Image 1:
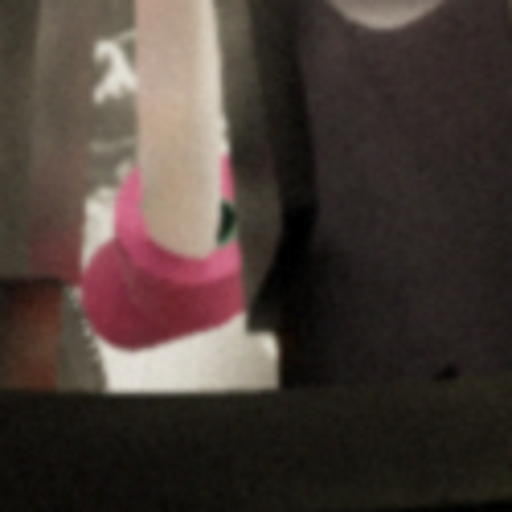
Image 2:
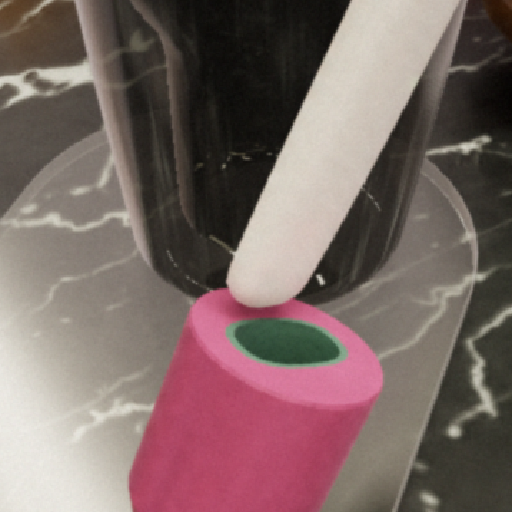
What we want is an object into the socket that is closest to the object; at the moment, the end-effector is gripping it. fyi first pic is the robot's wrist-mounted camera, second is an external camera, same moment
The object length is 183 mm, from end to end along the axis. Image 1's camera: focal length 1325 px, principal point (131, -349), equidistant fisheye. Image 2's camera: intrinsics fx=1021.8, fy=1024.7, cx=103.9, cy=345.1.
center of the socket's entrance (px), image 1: (190, 213)
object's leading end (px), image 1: (181, 246)
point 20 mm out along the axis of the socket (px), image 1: (189, 171)
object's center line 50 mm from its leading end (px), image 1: (179, 111)
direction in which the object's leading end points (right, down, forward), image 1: [0.04, 0.77, 0.64]
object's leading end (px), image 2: (253, 304)
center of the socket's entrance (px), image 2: (287, 342)
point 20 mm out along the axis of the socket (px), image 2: (342, 216)
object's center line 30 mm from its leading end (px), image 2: (346, 118)
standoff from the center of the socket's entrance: 1 mm
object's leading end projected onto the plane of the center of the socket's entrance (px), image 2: (250, 313)
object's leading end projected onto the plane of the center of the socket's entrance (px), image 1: (181, 249)
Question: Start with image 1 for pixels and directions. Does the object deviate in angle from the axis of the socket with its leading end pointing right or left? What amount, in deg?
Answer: left, 1 degree
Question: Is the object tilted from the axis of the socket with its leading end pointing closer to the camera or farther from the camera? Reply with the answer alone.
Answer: closer
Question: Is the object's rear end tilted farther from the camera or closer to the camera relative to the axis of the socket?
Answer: farther
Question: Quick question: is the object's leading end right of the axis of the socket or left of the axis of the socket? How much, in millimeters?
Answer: left, 2 mm
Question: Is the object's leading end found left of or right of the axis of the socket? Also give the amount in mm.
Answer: left, 2 mm
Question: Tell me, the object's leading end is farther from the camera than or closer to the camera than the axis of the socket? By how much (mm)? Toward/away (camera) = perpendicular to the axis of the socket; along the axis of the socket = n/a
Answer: closer, 7 mm
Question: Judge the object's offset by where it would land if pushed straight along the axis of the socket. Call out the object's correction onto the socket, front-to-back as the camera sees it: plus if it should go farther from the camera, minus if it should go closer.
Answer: +7 mm
